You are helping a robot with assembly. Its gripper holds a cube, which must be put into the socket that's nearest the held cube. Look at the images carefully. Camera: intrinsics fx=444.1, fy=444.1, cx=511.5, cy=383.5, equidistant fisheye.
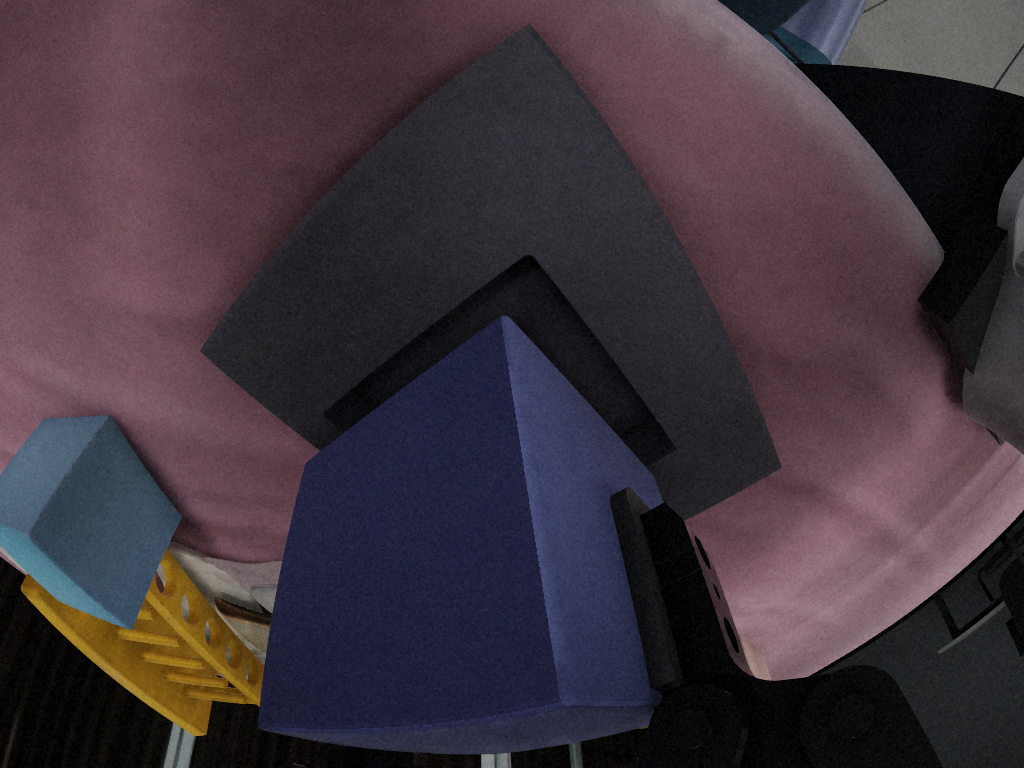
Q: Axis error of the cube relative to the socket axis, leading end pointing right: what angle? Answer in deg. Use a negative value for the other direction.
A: -4.1

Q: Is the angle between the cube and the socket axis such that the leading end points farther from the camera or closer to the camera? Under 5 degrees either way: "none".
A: none

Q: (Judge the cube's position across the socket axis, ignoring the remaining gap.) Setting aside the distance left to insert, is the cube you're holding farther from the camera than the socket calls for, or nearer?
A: Farther

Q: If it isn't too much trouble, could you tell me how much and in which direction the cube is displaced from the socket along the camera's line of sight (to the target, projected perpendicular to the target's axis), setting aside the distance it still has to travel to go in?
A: 8 mm away from the camera

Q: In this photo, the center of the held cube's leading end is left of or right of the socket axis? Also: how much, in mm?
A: 5 mm left

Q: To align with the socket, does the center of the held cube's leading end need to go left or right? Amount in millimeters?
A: 5 mm right

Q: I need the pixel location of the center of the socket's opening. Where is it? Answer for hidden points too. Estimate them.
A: [507, 435]

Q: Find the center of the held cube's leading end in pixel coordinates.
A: [488, 473]

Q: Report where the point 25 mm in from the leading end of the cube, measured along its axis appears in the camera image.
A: [495, 557]

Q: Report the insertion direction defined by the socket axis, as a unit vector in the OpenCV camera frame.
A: [-0.03, -0.59, 0.80]

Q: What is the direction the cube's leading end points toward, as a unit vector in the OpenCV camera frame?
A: [-0.10, -0.64, 0.76]

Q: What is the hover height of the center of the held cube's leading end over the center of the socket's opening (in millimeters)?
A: 6

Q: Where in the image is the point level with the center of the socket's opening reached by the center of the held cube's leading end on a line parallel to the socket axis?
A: [488, 456]

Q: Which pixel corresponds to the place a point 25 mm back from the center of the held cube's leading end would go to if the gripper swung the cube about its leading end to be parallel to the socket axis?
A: [487, 554]
